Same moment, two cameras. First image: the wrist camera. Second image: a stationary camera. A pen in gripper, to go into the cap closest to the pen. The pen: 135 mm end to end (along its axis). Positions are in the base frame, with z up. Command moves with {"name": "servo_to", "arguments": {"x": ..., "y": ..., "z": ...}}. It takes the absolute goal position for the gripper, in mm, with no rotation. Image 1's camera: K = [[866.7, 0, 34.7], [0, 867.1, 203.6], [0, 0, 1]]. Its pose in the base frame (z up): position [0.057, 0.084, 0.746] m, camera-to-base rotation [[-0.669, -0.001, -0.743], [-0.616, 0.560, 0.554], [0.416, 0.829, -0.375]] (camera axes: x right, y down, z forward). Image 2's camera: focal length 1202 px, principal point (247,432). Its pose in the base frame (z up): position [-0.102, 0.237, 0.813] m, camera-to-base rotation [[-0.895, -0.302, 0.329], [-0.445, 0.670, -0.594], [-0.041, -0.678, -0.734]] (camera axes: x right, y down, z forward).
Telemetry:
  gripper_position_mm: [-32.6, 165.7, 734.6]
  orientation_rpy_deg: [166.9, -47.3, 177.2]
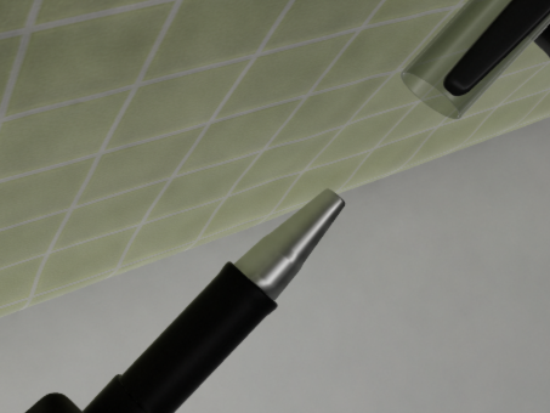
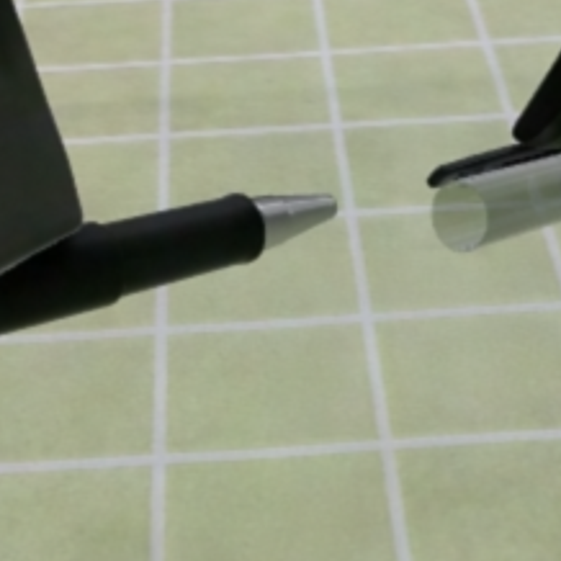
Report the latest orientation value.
[166.9, -47.3, 177.2]
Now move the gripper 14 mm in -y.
{"name": "servo_to", "arguments": {"x": -32.6, "y": 151.7, "z": 734.6}}
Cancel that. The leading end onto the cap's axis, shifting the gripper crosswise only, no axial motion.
{"name": "servo_to", "arguments": {"x": -39.2, "y": 168.8, "z": 733.1}}
